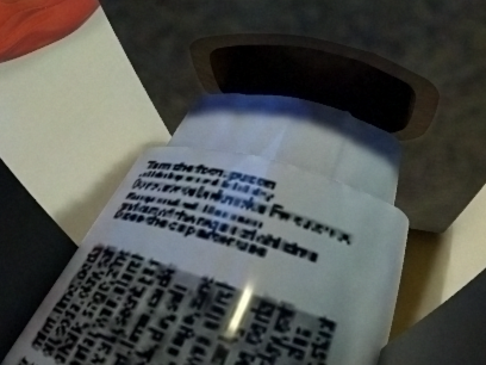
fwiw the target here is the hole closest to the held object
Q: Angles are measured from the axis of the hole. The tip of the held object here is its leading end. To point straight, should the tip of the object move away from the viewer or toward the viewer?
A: toward
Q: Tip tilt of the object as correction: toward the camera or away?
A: As correction, the tip should be tilted 13° toward the camera.
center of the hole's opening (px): x=309, y=93
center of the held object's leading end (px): x=292, y=146
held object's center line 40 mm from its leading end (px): x=208, y=350
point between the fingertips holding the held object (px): x=213, y=347
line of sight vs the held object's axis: 52°
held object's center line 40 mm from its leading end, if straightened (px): x=215, y=355
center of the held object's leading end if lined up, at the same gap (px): x=292, y=146
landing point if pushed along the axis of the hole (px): x=309, y=92
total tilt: 13°
